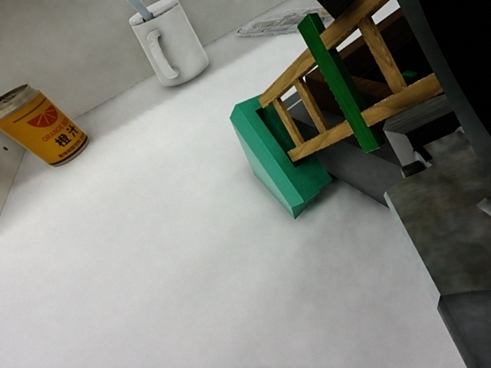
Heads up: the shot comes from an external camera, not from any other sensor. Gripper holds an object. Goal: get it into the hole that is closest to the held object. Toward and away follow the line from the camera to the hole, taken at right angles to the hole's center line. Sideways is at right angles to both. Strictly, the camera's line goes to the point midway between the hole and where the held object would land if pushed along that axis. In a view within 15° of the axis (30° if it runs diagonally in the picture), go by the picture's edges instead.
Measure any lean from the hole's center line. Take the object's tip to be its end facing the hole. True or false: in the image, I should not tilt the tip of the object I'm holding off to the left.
True
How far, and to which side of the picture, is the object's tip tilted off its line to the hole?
10° to the left
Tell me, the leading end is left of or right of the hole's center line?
Left
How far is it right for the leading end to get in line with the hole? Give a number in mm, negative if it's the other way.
3.2
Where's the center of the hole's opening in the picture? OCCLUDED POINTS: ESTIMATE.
(279, 136)
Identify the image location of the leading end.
(278, 129)
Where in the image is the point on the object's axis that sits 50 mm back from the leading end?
(351, 77)
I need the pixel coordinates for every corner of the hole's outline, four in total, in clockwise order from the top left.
(255, 110), (264, 106), (303, 162), (295, 167)
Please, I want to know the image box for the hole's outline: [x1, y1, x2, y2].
[255, 106, 303, 167]
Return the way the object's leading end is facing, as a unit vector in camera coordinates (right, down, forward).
[-0.48, 0.23, 0.84]
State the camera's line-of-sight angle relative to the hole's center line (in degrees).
40 degrees
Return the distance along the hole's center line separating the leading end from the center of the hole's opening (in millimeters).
5.1 mm
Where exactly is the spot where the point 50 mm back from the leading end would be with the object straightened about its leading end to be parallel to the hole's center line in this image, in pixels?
(333, 65)
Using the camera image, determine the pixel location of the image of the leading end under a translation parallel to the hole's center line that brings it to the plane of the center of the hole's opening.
(275, 133)
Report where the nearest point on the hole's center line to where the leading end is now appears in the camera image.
(283, 132)
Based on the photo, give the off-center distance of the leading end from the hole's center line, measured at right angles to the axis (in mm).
3.3 mm
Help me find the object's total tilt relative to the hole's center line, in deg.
11 degrees
